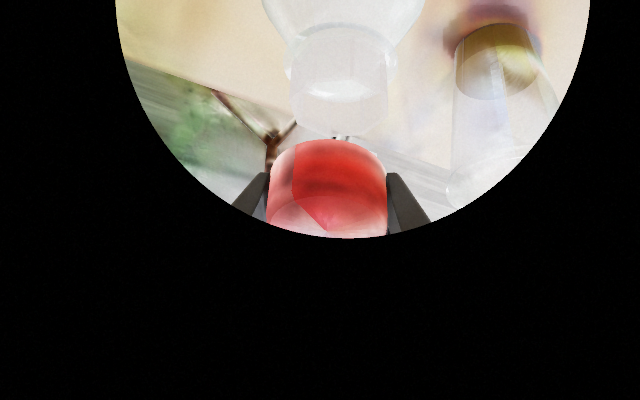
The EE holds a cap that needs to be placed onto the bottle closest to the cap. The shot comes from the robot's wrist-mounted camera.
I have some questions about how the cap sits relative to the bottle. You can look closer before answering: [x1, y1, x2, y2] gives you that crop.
[200, 70, 460, 330]
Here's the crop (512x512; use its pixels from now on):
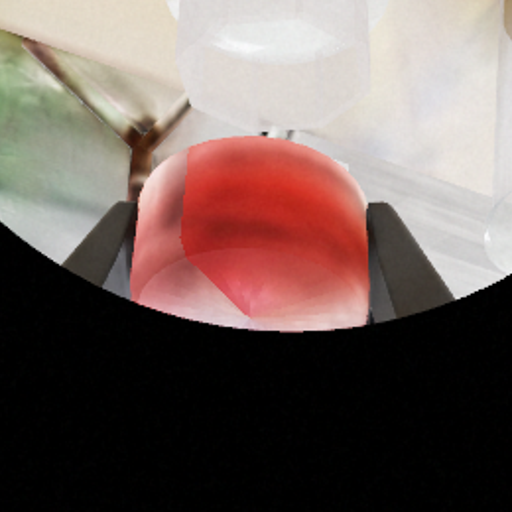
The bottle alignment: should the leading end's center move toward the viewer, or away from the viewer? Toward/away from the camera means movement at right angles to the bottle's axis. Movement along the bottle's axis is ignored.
toward
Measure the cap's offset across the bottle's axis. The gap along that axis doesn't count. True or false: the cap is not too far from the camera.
False
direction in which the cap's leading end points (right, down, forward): [0.03, -0.79, 0.61]
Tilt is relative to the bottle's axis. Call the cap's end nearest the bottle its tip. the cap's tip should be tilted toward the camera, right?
yes
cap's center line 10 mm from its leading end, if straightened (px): (251, 281)
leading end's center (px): (253, 217)
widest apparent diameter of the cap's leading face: 229 px
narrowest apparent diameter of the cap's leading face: 149 px
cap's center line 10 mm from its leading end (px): (251, 274)
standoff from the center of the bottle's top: 14.2 mm
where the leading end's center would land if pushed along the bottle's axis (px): (255, 133)
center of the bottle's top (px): (273, 77)
